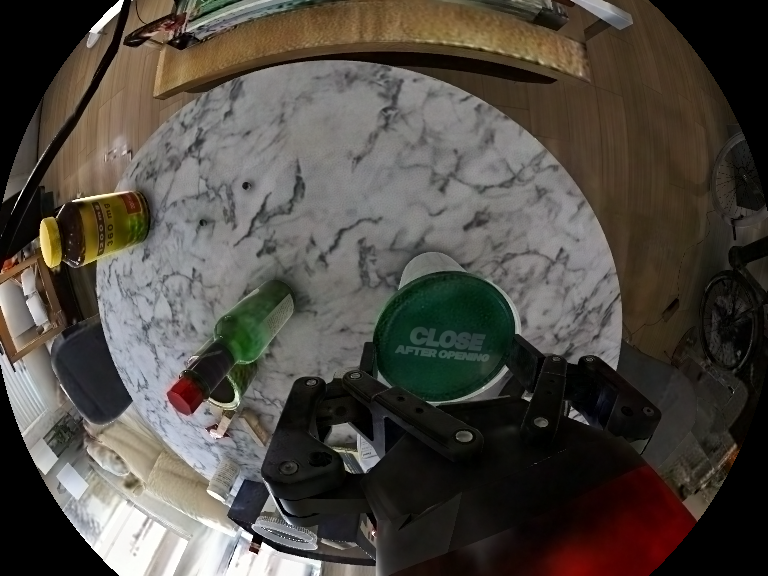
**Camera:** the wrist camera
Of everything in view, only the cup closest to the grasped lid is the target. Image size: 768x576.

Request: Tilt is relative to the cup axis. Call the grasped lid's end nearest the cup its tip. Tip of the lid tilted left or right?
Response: Left
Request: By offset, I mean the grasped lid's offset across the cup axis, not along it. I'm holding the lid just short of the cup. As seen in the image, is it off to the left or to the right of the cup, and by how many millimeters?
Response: To the left, 1.6 mm
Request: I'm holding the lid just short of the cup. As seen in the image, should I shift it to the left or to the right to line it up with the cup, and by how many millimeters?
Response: To the right, 1.6 mm
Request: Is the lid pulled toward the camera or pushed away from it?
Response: pulled
